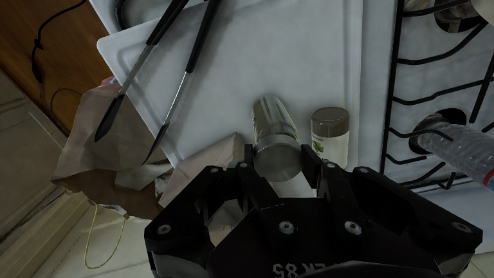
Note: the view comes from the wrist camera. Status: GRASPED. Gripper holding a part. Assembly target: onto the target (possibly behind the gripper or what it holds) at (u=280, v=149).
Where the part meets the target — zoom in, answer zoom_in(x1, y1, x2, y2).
zoom_in(230, 100, 330, 200)
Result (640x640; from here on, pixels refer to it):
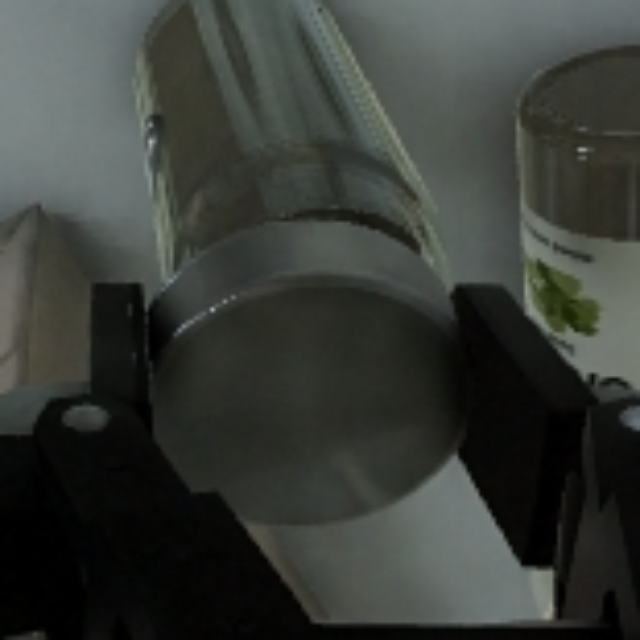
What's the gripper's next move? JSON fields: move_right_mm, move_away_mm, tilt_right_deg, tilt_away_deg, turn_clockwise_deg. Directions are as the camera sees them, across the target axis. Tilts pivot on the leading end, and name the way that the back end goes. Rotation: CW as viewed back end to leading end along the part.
{"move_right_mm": 4.9, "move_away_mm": 0.2, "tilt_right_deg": 2, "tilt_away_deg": -1, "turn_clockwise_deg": 0}
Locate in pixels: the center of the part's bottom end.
x=294, y=352
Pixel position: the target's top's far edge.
x=349, y=413
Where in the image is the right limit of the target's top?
x=453, y=275
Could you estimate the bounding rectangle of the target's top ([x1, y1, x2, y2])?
[184, 197, 453, 417]
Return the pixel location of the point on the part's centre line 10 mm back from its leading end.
x=305, y=399
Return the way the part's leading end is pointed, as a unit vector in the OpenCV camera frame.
[-0.02, -0.55, 0.84]
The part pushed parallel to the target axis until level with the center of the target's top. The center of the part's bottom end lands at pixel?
x=286, y=323
